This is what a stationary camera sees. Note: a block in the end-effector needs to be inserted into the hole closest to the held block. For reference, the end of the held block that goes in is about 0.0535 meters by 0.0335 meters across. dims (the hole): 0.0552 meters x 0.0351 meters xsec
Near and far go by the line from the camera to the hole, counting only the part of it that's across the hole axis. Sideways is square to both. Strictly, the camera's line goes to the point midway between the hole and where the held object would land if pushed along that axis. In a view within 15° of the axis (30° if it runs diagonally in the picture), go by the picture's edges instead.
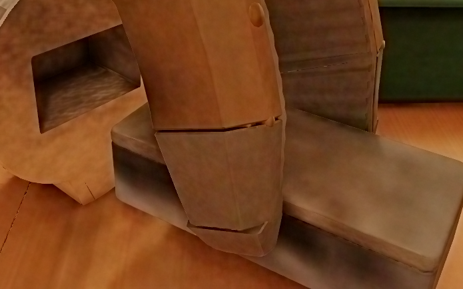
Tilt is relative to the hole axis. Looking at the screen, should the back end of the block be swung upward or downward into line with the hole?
downward
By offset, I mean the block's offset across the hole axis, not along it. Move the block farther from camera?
No
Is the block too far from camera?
Yes
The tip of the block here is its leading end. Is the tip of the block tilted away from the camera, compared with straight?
No
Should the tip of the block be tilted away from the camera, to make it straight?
Yes
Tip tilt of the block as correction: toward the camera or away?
As correction, the tip should be tilted 6° away from the camera.
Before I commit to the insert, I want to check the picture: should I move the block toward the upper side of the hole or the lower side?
Move it toward the upper side in the picture.
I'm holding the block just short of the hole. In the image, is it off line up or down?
down
